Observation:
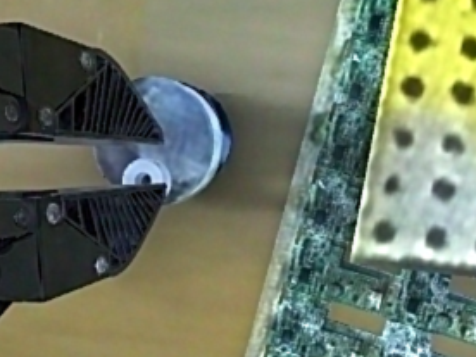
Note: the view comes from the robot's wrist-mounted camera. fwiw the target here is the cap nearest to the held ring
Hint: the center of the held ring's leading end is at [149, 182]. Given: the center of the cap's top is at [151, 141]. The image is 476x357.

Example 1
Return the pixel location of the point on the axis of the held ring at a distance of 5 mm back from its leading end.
[143, 180]

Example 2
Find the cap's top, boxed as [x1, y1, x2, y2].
[91, 76, 212, 205]

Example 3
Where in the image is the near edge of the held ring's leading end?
[171, 183]

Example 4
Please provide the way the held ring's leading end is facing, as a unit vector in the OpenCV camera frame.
[0.10, 0.02, 0.99]

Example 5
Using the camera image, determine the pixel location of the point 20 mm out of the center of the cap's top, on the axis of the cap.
[122, 138]

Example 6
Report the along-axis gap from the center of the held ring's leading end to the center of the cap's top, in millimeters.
5

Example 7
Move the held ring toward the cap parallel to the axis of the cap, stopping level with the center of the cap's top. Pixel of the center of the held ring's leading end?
[156, 181]

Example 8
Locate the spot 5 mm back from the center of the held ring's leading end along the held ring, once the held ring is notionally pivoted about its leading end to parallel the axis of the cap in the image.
[142, 182]

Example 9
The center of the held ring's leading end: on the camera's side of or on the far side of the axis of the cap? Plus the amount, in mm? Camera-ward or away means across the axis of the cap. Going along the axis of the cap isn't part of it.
2 mm to the camera's side
